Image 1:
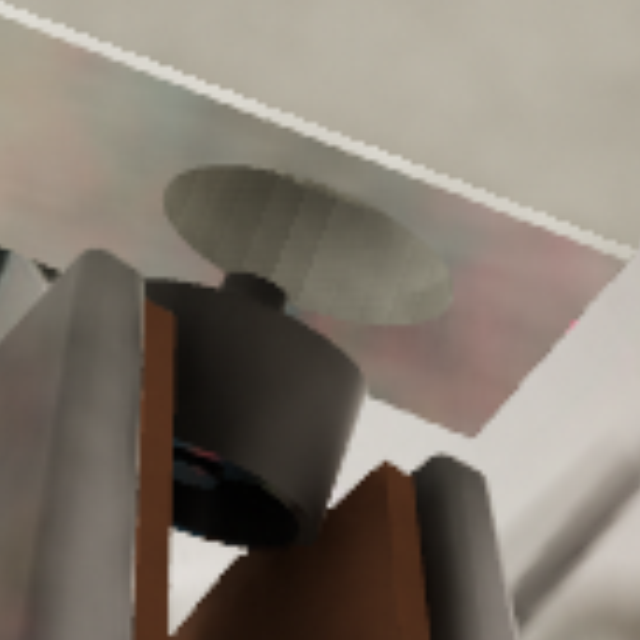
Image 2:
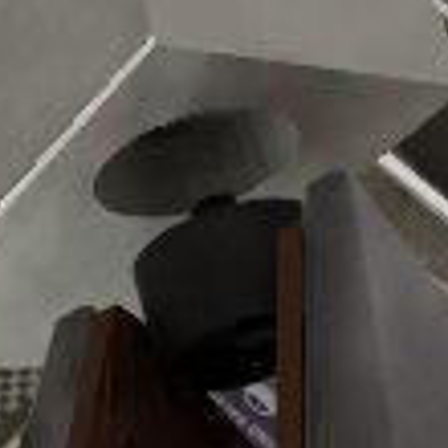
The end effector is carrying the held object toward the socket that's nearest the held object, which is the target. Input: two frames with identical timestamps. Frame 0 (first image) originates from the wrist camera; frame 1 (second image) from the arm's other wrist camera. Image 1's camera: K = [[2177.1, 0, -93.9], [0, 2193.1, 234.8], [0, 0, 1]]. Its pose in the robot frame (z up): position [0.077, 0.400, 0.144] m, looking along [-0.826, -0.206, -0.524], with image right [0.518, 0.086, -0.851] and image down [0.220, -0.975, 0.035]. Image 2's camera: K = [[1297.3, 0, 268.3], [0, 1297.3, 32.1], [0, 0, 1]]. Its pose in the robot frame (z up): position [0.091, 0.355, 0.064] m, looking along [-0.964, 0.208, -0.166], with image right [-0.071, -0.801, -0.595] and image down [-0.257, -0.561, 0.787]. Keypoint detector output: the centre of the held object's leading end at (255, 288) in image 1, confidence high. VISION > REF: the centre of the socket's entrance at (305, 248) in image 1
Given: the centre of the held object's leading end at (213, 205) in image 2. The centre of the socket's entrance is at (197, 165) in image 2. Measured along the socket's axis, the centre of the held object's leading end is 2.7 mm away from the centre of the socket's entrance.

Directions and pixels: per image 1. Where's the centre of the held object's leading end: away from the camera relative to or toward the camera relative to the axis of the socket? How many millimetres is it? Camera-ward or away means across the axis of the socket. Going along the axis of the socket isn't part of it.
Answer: Away, 2.0 mm
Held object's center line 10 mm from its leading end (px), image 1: (198, 441)
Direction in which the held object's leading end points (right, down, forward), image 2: [-0.29, -0.80, 0.53]
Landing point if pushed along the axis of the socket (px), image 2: (205, 177)
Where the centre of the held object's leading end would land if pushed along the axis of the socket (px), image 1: (271, 249)

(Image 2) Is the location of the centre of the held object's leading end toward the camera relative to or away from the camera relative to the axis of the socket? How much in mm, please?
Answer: Away, 2.6 mm
